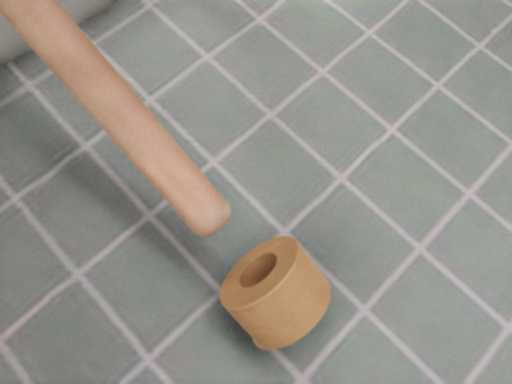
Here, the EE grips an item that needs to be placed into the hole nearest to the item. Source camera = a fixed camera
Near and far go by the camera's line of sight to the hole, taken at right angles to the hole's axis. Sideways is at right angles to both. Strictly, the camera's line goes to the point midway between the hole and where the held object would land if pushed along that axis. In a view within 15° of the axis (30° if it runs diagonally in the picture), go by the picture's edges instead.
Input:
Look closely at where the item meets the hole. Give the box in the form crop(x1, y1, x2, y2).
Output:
crop(80, 100, 310, 330)
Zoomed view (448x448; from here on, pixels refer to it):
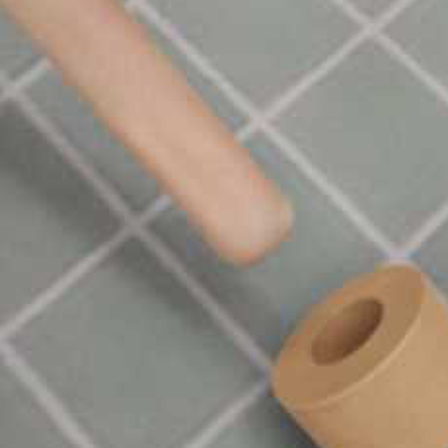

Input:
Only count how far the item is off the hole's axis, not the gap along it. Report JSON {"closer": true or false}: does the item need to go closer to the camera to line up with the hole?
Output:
{"closer": true}

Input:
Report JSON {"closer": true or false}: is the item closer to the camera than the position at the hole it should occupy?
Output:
{"closer": false}

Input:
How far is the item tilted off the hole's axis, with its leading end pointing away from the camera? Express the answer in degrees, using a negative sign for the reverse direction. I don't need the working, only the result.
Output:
-6

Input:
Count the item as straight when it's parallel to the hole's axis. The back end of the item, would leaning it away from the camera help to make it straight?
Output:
No
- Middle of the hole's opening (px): (346, 330)
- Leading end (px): (269, 246)
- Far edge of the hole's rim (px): (333, 315)
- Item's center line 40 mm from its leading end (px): (118, 70)
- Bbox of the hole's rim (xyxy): [310, 298, 383, 365]
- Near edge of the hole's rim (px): (360, 347)
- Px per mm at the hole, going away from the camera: 2.5
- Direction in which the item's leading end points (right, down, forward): [0.62, 0.75, 0.22]
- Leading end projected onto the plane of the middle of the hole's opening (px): (334, 322)
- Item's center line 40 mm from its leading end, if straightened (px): (120, 69)
